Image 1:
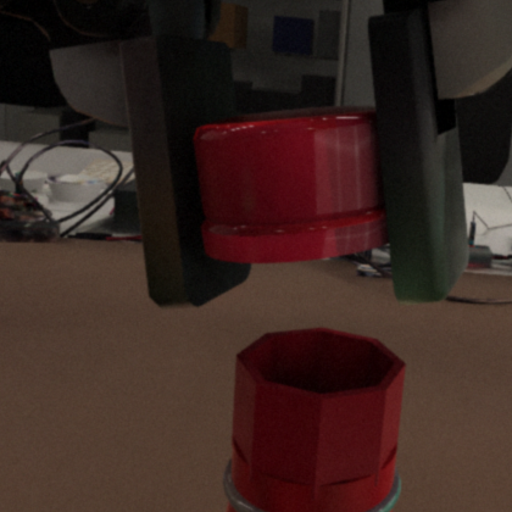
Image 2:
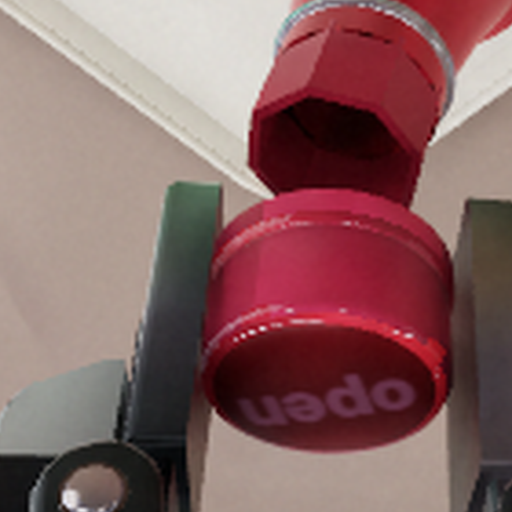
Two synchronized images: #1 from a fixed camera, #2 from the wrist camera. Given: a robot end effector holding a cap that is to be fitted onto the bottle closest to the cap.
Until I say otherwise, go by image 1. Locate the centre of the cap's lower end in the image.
(309, 237)

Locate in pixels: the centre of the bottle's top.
(321, 359)

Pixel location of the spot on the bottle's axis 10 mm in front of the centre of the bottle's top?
(327, 293)

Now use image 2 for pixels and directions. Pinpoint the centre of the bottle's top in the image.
(332, 162)

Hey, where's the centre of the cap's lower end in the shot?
(332, 276)

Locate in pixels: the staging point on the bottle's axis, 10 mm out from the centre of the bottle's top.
(314, 215)

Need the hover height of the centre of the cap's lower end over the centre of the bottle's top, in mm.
17.0 mm

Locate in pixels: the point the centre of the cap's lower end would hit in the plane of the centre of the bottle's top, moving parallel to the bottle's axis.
(362, 182)

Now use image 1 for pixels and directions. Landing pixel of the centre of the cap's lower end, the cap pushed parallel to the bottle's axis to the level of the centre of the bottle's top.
(301, 347)

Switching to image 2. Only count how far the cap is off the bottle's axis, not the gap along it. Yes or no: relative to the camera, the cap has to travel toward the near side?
Yes

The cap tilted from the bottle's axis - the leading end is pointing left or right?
Left

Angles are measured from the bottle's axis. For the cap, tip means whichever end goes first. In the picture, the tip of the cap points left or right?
left
